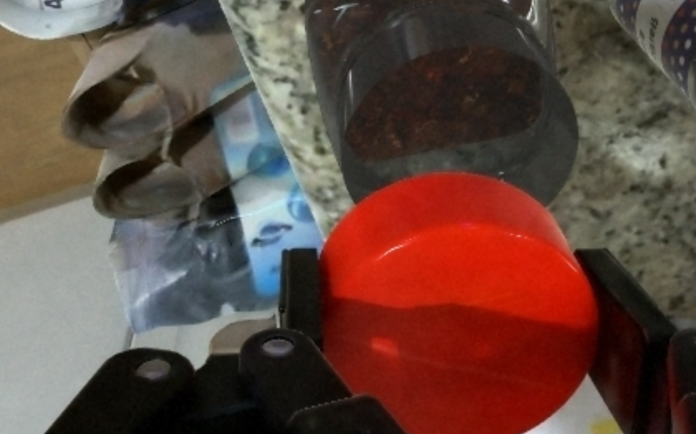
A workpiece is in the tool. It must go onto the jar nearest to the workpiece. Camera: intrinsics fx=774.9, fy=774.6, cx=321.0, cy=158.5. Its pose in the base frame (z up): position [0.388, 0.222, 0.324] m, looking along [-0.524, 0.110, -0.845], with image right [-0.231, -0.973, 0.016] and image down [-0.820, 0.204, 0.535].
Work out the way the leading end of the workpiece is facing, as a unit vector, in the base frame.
[-0.11, 0.03, -0.99]
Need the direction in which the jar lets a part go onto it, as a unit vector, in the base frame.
[0.00, 0.00, -1.00]
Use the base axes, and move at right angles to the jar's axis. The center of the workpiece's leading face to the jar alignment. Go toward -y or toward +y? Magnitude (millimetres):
-y, 9 mm
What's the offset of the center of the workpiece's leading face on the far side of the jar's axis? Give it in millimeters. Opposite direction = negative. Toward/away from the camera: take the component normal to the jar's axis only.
24
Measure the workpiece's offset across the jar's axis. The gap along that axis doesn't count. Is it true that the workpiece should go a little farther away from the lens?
No
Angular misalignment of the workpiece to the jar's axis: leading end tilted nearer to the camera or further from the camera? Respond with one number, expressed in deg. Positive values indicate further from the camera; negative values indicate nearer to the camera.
6
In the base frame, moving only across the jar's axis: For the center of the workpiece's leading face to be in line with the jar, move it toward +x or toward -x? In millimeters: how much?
+x, 24 mm
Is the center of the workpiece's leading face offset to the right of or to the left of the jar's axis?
left
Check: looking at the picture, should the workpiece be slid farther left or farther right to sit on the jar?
Farther right
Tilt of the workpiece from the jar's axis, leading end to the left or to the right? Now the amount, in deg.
left, 2°
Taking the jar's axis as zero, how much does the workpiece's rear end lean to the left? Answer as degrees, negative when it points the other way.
-2
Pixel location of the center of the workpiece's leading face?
(440, 284)
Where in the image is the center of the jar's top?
(459, 155)
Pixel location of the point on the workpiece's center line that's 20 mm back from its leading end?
(457, 344)
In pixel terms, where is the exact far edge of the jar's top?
(480, 245)
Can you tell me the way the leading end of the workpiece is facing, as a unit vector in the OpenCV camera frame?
[-0.02, -0.44, 0.90]
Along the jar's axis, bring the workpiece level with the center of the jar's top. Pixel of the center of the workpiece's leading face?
(433, 251)
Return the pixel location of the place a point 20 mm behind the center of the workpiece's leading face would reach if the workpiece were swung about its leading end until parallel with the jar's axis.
(455, 353)
